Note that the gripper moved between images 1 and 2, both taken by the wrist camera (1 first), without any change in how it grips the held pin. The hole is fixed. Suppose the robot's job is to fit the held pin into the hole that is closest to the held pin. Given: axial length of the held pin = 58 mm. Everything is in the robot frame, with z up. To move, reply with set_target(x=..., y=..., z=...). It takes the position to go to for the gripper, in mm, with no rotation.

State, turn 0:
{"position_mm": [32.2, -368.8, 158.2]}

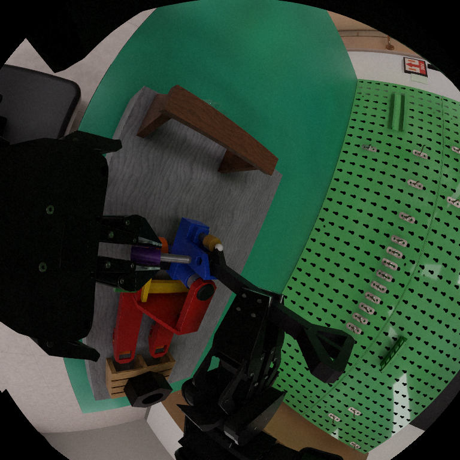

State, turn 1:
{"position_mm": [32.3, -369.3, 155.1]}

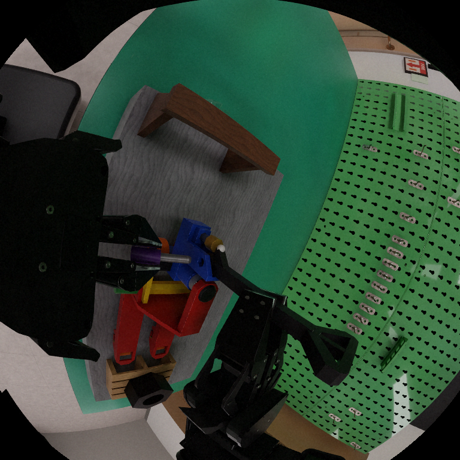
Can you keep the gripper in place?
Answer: set_target(x=32.3, y=-369.3, z=155.1)
